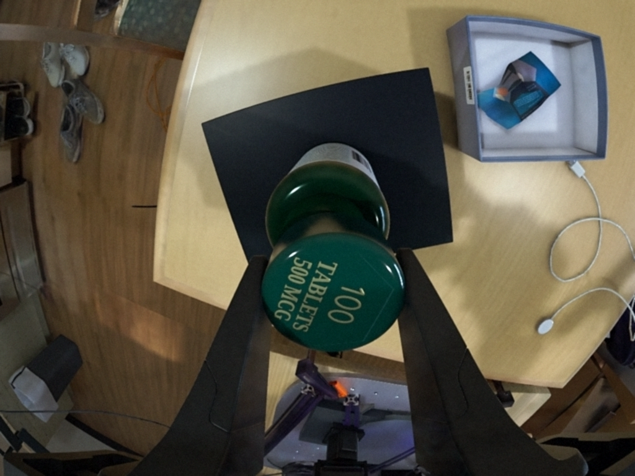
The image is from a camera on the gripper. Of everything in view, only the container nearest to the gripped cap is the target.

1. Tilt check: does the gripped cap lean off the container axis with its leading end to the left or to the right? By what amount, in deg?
Left, 4 deg
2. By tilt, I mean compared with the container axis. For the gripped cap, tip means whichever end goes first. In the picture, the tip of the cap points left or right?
left
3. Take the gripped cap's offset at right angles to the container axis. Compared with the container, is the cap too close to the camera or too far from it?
Too far
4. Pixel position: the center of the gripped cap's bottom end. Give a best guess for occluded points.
(332, 270)
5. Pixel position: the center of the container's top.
(322, 255)
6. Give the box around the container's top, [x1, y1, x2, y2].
[275, 210, 370, 294]
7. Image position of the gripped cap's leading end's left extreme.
(270, 264)
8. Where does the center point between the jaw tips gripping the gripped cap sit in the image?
(326, 258)
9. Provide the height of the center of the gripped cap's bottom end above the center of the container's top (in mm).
4.2 mm
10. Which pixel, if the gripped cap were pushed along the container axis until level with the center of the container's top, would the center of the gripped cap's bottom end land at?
(333, 263)
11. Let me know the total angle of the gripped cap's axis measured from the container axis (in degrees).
4 deg
